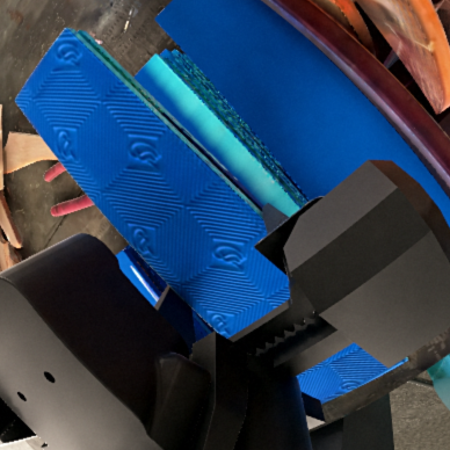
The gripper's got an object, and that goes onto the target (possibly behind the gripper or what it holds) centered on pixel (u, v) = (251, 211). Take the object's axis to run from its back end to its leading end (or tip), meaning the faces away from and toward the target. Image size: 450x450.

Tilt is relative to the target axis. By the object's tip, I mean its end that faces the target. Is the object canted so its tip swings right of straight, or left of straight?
Left
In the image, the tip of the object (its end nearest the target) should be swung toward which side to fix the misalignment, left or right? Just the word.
right
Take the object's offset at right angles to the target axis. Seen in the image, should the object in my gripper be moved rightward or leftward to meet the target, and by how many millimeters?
Rightward, 5.5 mm
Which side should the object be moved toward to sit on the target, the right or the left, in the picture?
right
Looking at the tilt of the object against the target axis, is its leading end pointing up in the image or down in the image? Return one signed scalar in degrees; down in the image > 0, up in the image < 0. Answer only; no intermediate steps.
-9
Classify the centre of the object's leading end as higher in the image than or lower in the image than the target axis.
Lower
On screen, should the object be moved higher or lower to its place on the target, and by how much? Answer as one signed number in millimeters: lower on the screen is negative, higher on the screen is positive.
+1.6 mm
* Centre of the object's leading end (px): [221, 230]
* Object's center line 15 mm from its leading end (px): [217, 242]
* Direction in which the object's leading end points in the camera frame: [0.12, -0.29, 0.95]
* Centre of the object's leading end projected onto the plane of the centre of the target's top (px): [244, 213]
